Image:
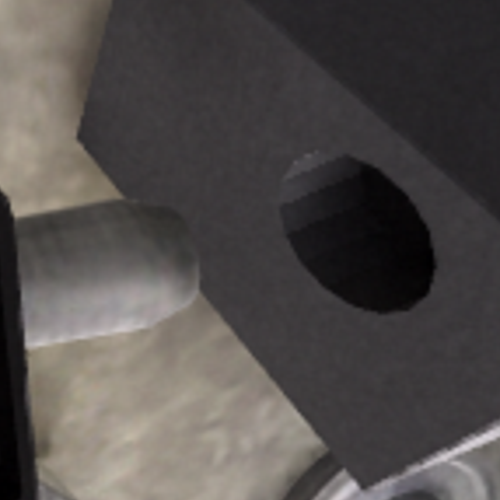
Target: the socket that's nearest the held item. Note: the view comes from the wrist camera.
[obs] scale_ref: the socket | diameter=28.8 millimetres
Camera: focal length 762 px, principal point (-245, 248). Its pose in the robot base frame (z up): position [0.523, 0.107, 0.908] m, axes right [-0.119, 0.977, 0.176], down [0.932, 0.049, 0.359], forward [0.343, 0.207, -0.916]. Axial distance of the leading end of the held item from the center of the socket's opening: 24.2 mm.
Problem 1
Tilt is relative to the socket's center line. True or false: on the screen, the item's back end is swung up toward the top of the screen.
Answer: True
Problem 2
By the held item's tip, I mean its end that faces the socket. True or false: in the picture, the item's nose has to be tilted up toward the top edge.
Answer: True
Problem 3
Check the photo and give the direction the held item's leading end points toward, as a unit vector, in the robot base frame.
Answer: [-0.33, 0.92, 0.20]
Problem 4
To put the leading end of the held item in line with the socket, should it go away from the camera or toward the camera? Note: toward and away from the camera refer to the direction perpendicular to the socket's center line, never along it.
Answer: toward
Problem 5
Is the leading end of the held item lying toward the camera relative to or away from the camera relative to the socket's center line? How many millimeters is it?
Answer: 7.1 mm away
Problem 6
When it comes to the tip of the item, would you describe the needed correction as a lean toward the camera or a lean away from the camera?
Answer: Away
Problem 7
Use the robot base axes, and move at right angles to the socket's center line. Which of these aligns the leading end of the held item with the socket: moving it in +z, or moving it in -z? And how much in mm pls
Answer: 10.4 mm +z
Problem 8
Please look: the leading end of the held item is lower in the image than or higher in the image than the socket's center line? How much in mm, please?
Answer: 7.8 mm higher
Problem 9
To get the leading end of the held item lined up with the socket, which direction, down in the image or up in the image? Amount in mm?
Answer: 7.8 mm down
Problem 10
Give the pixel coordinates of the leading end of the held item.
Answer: (174, 254)
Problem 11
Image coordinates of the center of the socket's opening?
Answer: (349, 233)
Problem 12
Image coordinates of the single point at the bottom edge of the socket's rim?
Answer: (399, 313)
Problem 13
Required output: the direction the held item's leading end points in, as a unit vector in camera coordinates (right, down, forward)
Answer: [0.98, -0.19, -0.11]
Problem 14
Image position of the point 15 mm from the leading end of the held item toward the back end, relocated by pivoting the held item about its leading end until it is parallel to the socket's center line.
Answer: (97, 286)
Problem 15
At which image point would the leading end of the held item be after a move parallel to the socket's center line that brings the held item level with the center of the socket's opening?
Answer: (297, 204)
